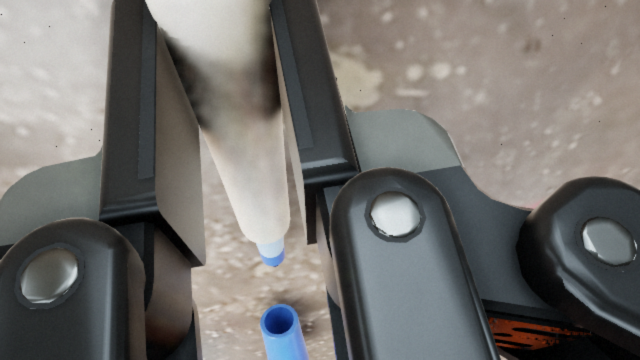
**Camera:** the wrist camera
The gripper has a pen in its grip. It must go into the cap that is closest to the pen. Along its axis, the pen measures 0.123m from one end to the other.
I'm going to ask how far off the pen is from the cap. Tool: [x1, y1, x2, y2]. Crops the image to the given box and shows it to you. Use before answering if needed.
[170, 140, 380, 350]
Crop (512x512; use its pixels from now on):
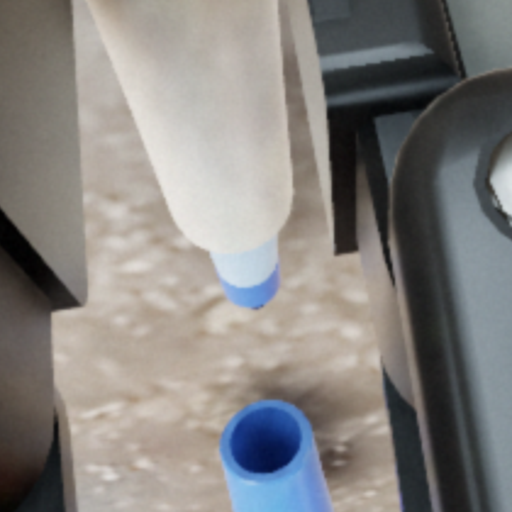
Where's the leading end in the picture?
(257, 303)
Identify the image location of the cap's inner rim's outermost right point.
(300, 429)
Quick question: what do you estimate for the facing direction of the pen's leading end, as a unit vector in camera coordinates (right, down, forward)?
[0.01, 0.59, 0.80]
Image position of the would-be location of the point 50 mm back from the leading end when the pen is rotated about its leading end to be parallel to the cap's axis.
(189, 2)
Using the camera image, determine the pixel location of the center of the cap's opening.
(265, 439)
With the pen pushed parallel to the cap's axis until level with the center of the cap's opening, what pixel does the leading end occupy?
(286, 434)
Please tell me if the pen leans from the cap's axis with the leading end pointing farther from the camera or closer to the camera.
farther
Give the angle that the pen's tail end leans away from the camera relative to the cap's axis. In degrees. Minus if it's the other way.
-13
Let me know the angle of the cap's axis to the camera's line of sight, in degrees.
31 degrees
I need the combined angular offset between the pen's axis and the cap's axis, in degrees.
13 degrees
